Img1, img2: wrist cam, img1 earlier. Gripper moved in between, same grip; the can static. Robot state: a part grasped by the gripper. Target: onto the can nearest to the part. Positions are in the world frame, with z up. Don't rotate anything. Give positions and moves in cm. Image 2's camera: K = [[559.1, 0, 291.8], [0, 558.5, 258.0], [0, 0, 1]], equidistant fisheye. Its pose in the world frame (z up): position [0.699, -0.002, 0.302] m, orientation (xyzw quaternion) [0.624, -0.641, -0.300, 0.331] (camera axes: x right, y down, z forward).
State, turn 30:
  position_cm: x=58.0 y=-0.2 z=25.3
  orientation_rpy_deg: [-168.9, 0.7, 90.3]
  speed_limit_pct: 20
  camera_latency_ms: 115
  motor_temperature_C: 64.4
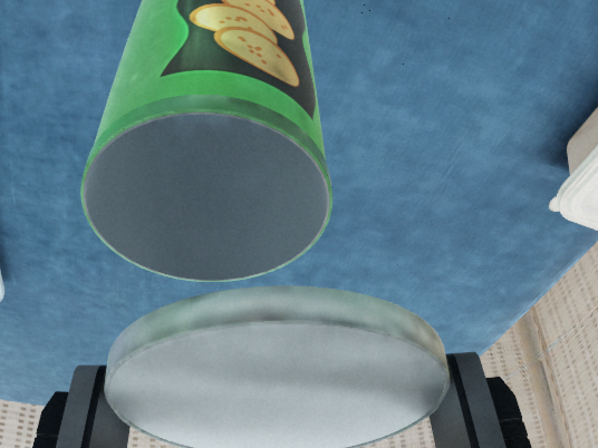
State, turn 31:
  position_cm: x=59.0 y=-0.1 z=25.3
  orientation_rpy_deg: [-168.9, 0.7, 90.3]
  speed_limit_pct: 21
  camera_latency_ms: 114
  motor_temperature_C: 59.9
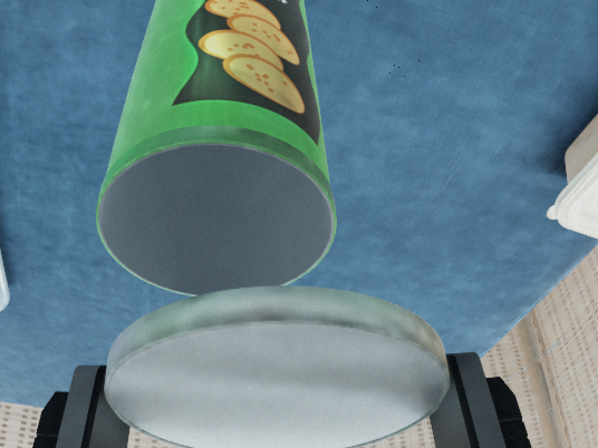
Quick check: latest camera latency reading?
114 ms

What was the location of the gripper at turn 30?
x=58.0 y=-0.2 z=25.3
